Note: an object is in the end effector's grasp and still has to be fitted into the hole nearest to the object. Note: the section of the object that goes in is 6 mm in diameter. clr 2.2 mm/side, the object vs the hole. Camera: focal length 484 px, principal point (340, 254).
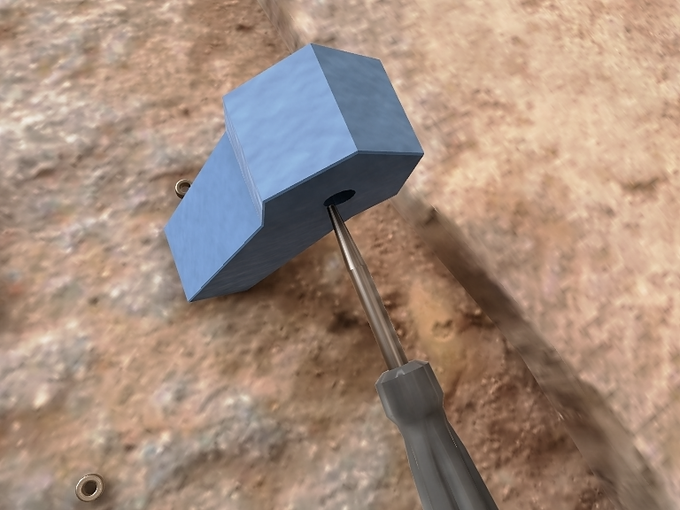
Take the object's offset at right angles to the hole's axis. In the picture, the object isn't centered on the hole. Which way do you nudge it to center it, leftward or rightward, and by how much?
Rightward, 3.4 mm

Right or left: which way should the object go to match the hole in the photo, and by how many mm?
Right, 3.4 mm

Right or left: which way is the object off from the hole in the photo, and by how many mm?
Left, 3.4 mm

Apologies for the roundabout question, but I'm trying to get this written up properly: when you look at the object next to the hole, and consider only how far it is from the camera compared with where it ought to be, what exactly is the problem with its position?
It's too far from the camera

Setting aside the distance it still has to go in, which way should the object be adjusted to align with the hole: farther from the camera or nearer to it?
Nearer
